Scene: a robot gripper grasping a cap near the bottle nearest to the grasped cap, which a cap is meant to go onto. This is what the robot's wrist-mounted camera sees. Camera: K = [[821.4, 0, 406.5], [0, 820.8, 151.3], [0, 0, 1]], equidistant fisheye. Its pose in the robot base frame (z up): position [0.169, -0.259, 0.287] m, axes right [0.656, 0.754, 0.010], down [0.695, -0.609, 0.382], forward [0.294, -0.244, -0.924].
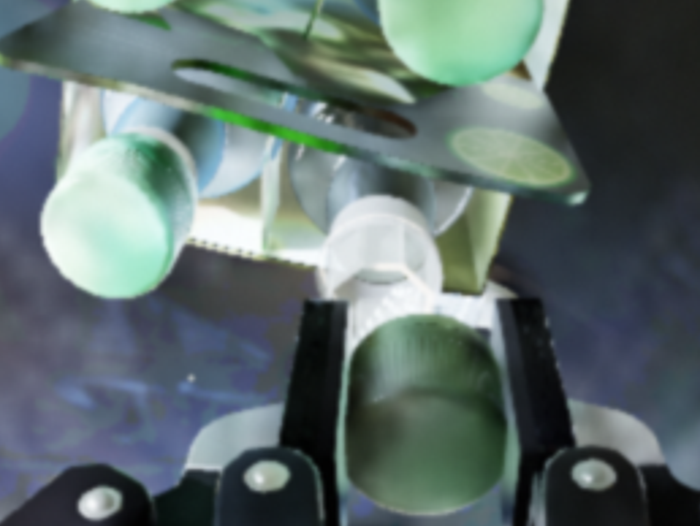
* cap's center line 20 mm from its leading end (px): (425, 456)
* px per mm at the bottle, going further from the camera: 4.7

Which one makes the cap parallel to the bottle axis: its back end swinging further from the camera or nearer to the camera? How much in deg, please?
further, 4°

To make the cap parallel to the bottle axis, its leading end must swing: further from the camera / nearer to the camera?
nearer
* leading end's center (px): (423, 378)

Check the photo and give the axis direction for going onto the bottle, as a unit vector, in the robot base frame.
[0.00, 0.00, -1.00]

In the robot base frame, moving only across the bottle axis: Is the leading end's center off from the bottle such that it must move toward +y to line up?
no
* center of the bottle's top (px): (377, 309)

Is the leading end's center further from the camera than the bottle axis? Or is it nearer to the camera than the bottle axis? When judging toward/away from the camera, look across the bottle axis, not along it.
further

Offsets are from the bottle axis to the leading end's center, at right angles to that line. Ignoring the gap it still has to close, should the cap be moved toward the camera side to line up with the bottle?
Yes

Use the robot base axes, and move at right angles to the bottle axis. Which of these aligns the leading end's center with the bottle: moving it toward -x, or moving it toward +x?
-x

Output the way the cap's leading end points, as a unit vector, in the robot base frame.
[0.06, -0.04, -1.00]
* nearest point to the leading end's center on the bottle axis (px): (375, 367)
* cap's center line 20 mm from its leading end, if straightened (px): (427, 463)
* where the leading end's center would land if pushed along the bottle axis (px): (420, 320)
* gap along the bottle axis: 17.0 mm
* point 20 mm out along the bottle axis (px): (375, 378)
